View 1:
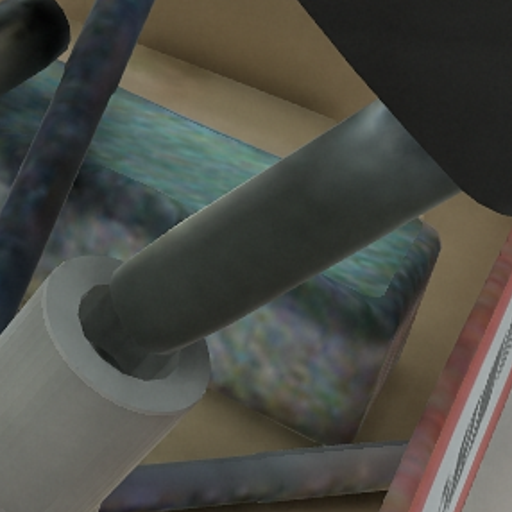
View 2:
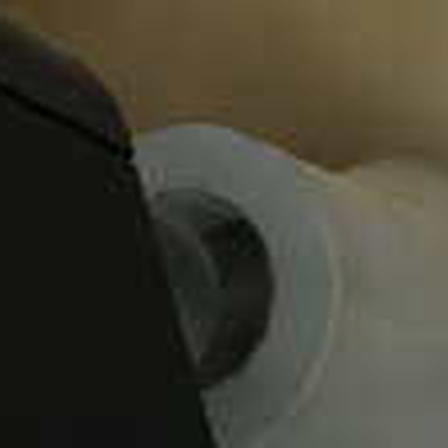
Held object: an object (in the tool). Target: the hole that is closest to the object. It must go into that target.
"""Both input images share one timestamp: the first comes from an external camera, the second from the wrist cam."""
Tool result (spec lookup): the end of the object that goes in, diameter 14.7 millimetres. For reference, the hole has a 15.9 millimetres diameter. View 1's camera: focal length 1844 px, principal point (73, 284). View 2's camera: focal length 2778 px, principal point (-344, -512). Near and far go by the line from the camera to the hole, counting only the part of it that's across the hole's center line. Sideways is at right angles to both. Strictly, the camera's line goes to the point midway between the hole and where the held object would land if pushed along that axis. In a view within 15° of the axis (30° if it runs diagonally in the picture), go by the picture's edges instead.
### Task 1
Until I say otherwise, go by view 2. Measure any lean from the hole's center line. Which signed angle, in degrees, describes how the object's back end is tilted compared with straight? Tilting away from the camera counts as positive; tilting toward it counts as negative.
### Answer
+15°
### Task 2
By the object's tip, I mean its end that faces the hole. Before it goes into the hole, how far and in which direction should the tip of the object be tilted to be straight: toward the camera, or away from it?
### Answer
15° away from the camera
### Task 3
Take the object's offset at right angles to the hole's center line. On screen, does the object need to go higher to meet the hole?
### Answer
Yes
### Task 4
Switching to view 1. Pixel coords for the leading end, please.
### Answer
(137, 314)
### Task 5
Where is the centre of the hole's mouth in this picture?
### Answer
(129, 331)
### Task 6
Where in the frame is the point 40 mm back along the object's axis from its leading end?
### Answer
(375, 170)
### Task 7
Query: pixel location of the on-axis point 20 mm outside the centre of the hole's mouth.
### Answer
(211, 239)
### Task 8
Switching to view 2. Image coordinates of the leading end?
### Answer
(166, 311)
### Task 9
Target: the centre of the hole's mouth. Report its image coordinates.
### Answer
(181, 289)
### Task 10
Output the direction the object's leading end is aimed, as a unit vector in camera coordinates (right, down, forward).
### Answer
[0.78, 0.38, 0.49]
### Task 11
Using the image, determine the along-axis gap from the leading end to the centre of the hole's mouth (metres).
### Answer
0.002 m
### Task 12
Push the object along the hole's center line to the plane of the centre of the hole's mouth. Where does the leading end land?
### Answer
(176, 314)
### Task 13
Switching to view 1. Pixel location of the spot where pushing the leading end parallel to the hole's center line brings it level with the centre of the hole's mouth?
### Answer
(131, 321)
